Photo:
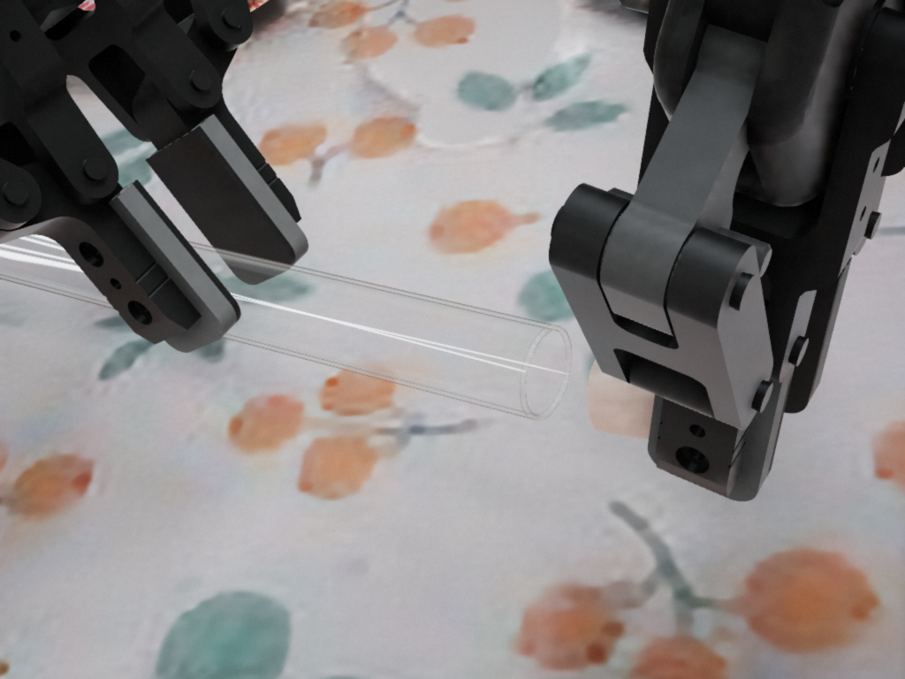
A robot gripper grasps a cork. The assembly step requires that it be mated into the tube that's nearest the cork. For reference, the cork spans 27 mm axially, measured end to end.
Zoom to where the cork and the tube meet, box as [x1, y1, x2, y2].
[510, 290, 690, 470]
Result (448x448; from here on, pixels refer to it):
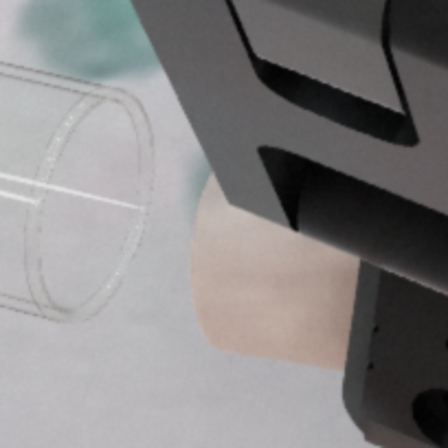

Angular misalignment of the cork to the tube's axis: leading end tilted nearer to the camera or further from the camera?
Nearer

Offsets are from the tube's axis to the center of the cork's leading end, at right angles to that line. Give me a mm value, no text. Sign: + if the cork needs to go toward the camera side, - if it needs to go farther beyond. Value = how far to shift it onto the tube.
0.7

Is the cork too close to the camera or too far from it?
Too far
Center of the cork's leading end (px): (226, 251)
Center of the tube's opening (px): (97, 207)
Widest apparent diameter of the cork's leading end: 203 px
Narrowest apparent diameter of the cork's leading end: 76 px
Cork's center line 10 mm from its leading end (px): (345, 261)
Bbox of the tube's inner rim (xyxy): [42, 102, 149, 311]
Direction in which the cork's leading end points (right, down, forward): [-0.89, -0.06, 0.46]
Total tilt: 9°
